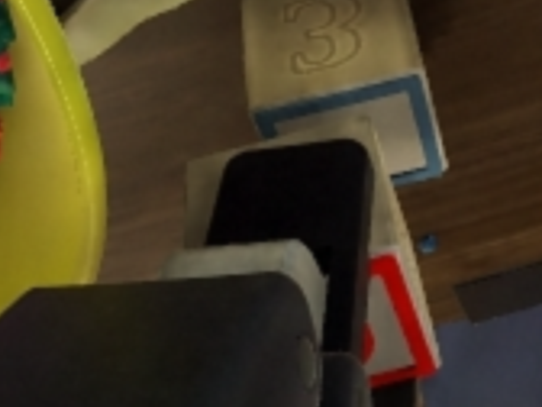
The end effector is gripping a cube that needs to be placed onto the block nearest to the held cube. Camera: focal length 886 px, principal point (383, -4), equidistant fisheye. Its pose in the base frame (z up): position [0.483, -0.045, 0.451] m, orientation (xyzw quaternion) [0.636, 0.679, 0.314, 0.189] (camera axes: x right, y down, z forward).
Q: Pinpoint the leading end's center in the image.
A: (303, 201)
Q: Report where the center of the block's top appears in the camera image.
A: (354, 148)
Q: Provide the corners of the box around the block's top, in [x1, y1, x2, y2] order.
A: [250, 76, 446, 209]
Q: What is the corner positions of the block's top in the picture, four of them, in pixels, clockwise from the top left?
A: (250, 117), (421, 76), (446, 175), (297, 209)
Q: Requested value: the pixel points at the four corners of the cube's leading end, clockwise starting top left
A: (184, 159), (368, 108), (410, 237), (247, 280)
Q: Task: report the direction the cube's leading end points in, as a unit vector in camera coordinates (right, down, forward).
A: [-0.15, -0.50, 0.85]
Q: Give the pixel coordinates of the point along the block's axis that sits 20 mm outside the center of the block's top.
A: (369, 245)
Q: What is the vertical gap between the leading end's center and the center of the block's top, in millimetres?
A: 10.1
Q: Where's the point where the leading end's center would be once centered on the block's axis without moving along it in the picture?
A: (361, 195)
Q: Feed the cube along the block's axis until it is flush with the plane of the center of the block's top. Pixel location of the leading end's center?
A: (298, 153)
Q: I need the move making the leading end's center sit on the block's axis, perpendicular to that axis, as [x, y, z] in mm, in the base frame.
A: [-1.0, 9.8, 0.0]
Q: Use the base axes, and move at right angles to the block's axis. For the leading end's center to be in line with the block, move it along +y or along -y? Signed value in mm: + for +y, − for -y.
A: +9.8
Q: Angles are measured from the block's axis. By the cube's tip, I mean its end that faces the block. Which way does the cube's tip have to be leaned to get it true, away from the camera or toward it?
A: Toward
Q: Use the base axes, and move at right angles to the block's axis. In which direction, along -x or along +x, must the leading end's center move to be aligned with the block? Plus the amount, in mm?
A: 1.0 mm -x
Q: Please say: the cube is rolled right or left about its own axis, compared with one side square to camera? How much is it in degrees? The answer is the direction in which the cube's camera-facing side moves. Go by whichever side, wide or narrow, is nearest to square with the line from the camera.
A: 12.1° left
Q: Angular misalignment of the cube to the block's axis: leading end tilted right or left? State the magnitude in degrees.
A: 0.9° left
